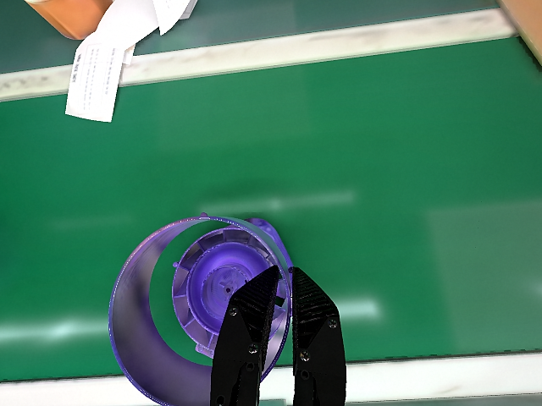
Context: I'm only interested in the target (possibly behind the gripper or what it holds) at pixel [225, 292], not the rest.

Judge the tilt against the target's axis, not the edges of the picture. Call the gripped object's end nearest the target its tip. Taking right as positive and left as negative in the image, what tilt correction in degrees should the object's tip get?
4°
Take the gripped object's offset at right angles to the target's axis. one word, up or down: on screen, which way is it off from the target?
up
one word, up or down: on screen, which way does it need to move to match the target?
down
